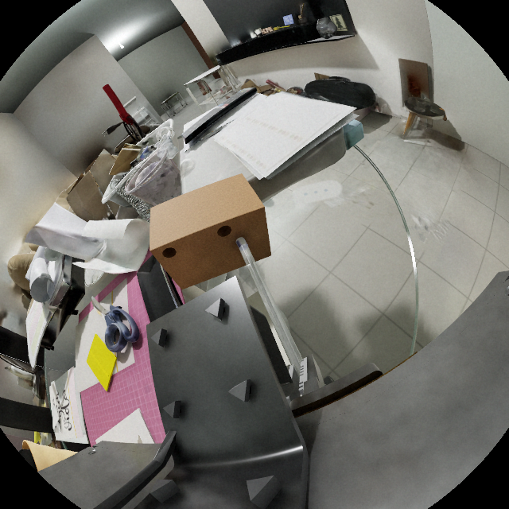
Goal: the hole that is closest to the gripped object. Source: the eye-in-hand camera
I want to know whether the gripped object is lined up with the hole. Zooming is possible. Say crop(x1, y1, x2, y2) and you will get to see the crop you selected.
crop(160, 180, 260, 280)
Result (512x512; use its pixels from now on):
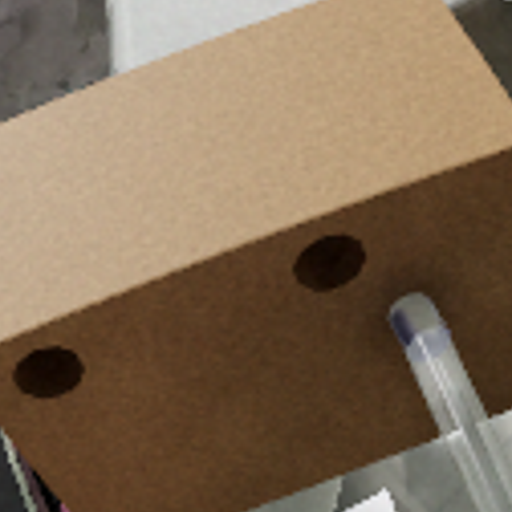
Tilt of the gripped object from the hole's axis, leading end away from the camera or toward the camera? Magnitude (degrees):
0.3° away
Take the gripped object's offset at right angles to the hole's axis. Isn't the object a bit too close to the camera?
No
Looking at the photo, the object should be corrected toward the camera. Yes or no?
Yes
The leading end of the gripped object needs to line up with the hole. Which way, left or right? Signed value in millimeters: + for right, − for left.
-9.2
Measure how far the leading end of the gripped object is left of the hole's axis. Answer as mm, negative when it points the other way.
-9.2
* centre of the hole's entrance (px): [329, 263]
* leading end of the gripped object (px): [409, 310]
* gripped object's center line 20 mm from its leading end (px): [448, 394]
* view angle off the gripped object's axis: 47.0°
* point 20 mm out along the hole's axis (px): [362, 348]
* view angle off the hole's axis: 43.3°
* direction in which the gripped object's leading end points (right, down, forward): [-0.35, -0.71, 0.61]
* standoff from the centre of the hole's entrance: 3.7 mm
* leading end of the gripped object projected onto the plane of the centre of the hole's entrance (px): [402, 295]
